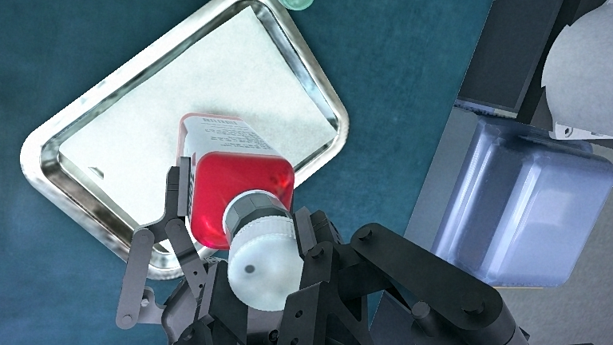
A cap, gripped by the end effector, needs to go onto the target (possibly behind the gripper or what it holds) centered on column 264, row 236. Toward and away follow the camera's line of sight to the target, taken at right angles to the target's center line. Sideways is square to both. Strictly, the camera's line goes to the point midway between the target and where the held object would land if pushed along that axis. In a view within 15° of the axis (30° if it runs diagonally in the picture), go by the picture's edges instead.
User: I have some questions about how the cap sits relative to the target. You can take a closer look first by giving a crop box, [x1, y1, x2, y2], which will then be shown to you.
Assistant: [200, 140, 360, 300]
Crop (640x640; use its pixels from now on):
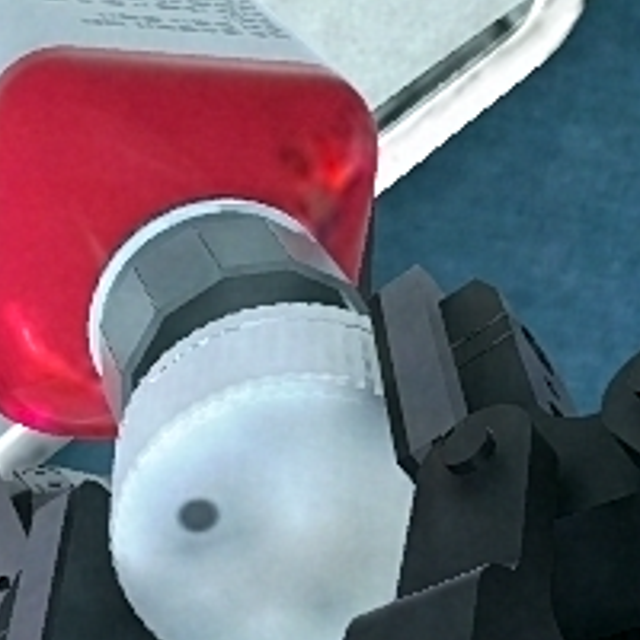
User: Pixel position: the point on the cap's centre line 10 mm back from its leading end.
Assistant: (294, 500)
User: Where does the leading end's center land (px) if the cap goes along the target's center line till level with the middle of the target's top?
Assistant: (260, 398)
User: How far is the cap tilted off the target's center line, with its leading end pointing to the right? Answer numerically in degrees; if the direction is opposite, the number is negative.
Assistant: +12.9
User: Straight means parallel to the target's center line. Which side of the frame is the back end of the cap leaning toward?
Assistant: Left
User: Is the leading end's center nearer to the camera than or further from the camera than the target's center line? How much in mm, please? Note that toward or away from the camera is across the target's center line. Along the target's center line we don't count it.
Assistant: 1.8 mm further
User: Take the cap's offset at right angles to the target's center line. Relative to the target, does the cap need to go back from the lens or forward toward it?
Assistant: Forward toward the lens, 1.8 mm.
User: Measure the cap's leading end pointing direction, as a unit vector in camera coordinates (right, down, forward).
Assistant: [-0.13, -0.36, 0.92]
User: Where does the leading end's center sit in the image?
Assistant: (290, 451)
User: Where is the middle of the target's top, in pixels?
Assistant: (256, 387)
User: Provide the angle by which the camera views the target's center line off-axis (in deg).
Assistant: 32.7
